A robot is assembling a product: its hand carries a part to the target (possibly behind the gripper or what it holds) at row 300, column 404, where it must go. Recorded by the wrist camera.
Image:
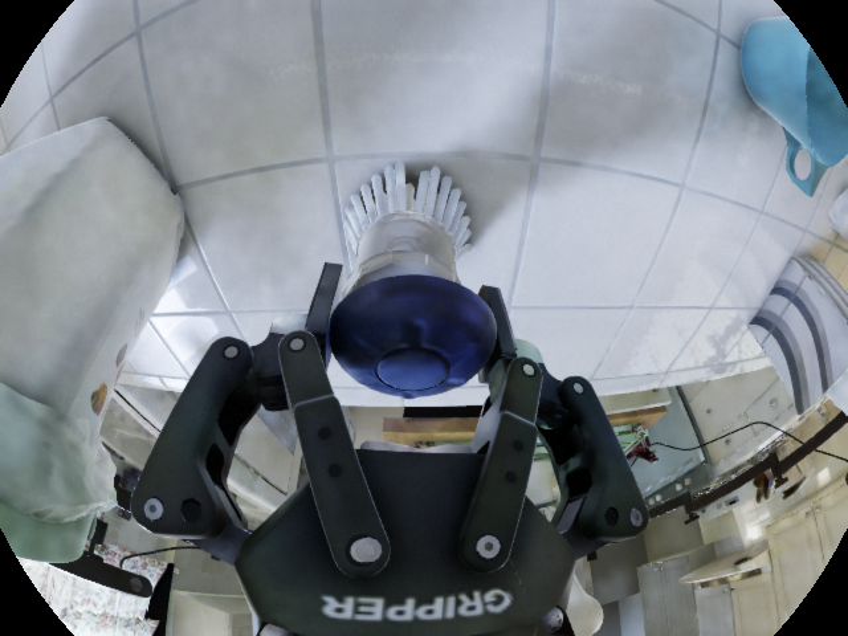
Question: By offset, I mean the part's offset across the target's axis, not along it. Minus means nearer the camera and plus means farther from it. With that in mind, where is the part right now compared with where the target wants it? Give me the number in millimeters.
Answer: -7.6 mm
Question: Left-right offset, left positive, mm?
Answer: -3.8 mm
